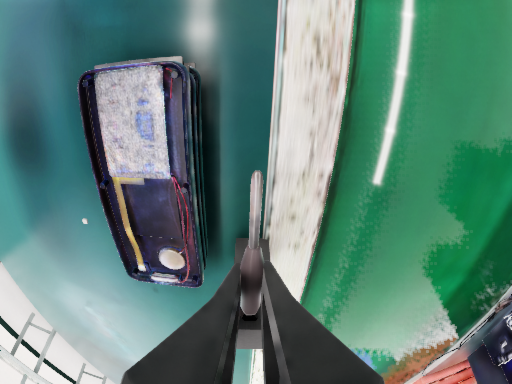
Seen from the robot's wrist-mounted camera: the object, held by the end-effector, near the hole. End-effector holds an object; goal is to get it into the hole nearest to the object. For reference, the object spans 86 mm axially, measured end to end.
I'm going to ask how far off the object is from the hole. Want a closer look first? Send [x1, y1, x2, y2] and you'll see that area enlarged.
[200, 240, 300, 340]
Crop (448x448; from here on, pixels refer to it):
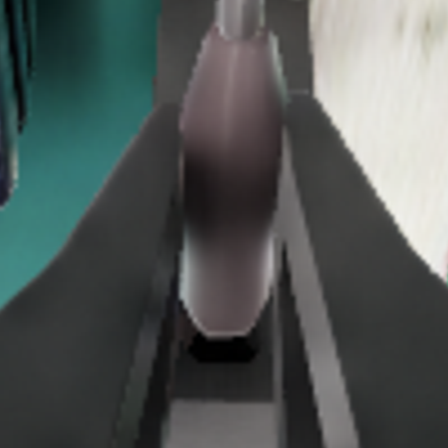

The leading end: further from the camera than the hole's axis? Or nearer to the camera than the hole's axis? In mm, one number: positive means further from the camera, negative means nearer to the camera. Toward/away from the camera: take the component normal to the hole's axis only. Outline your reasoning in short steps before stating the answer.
Leading end at [224, 309], hole at [223, 327]
Gap along the axis ≈ 3.5 mm
Pushed straight in, it lands at [223, 324]
Its miss has a component of 3.1 px further from the camera
Scale that way ≈ 6.77 px/mm
Offset = 3.1 / 6.77 = 0.5 mm
Final answer: 0.5

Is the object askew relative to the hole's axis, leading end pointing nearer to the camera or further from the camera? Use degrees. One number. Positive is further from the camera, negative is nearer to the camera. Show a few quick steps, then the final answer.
If it were straight, the object would be seen about 32° from end-on
It's seen about 27° from end-on
Its rear end leans 32 - 27 = 5° nearer to the camera, so its leading end points further from the camera
Final answer: 5

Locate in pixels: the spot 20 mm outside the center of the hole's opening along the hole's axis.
[228, 233]

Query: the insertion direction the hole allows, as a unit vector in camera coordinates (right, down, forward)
[-0.05, 0.85, 0.52]

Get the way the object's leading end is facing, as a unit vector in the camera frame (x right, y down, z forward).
[-0.04, 0.80, 0.60]

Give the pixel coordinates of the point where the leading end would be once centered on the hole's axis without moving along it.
[224, 312]
